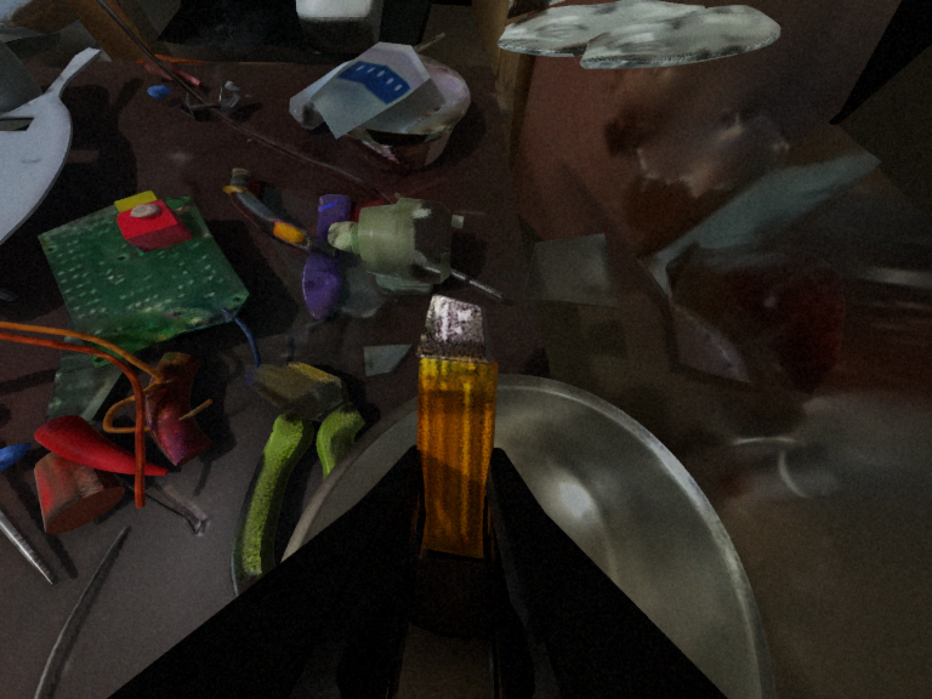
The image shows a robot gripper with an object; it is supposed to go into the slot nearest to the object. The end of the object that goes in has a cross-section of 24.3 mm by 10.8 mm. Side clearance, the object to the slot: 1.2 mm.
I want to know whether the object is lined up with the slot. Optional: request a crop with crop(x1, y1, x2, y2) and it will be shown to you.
crop(300, 280, 700, 680)
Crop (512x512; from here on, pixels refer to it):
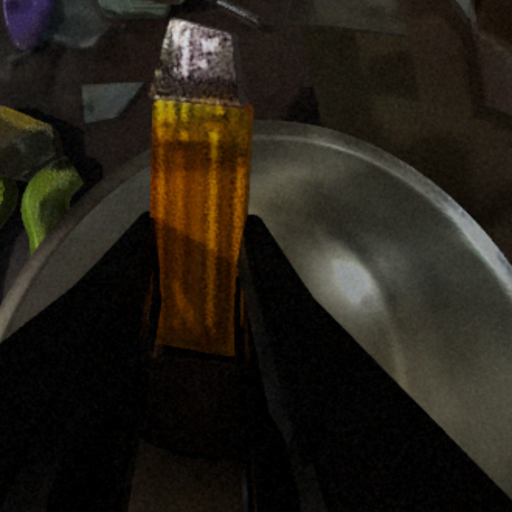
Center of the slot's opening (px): [208, 340]
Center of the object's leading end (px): [193, 335]
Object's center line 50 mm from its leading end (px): [207, 153]
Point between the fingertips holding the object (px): [197, 234]
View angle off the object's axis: 49°
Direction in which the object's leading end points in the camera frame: [-0.08, 0.99, 0.11]
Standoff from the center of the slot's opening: 4.7 mm
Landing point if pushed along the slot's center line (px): [192, 352]
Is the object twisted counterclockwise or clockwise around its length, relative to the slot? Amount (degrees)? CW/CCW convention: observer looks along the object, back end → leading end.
Clockwise, 8°
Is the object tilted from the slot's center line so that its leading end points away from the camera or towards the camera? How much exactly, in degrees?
Away, 3°
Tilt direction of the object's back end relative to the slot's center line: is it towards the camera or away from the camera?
Towards
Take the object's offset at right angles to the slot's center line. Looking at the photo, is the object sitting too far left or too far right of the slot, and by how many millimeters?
Too far left, 4.0 mm
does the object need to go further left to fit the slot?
no
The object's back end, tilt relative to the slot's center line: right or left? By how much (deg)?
0°
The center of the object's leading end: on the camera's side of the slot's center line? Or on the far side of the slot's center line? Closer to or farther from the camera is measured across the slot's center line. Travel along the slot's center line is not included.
Camera's side
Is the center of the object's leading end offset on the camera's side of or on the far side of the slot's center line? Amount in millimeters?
Camera's side, 4.6 mm
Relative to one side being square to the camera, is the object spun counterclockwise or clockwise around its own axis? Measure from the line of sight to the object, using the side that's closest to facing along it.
Clockwise
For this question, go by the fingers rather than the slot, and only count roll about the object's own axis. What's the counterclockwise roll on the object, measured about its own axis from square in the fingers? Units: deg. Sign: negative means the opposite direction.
-11
